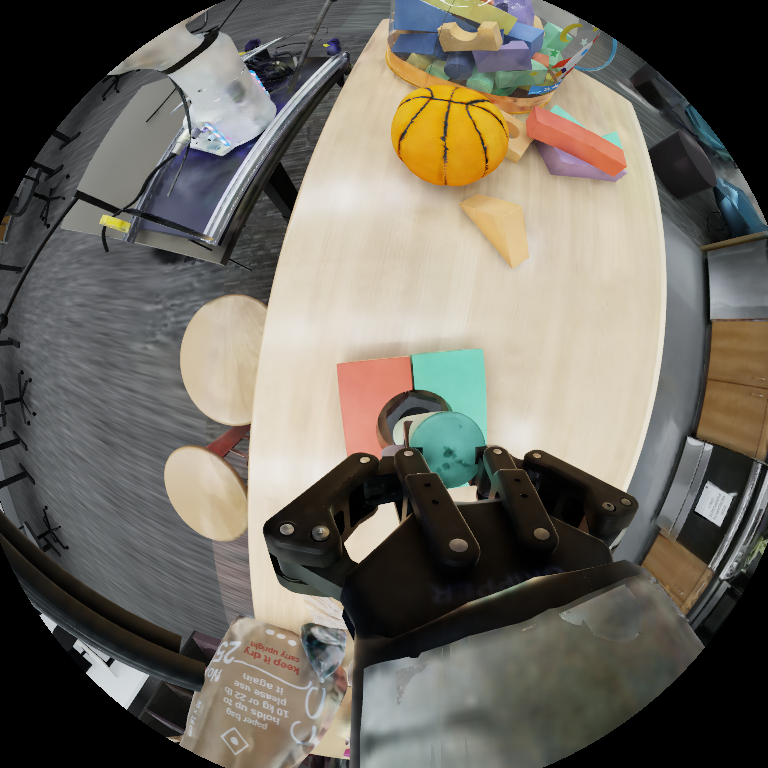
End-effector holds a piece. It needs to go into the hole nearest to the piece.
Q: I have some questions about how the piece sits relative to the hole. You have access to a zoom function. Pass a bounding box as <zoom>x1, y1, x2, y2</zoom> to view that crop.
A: <zoom>320, 360, 510, 550</zoom>
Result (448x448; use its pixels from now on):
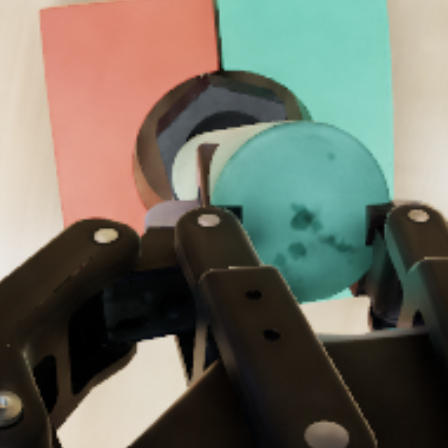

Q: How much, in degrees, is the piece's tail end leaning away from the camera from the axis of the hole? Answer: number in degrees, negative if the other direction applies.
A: -12

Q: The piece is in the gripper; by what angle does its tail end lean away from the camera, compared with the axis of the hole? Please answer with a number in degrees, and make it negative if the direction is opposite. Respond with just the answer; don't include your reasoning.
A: -12

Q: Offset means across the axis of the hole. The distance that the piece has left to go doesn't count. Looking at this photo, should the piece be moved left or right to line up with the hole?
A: It should be moved right.

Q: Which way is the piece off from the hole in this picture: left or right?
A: left

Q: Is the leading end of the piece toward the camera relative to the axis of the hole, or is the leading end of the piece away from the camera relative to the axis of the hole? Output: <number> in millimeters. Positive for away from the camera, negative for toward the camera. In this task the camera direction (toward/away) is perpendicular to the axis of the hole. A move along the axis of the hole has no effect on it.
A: +2.9

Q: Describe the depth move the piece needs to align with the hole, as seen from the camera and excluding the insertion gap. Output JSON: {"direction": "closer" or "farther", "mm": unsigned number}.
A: {"direction": "closer", "mm": 2.9}

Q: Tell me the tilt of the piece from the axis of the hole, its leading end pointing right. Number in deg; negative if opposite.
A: -6

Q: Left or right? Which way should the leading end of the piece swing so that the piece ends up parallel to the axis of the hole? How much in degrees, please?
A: 6° right

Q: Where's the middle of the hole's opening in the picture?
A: (229, 156)

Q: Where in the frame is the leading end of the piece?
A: (215, 175)

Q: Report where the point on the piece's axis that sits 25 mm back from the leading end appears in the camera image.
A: (223, 178)

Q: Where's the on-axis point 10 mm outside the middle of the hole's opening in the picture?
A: (232, 163)

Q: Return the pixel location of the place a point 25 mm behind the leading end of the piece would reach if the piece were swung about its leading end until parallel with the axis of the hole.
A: (220, 193)

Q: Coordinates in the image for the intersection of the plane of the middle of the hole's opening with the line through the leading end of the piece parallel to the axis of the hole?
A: (213, 168)

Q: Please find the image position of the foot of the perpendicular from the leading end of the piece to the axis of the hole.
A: (232, 163)
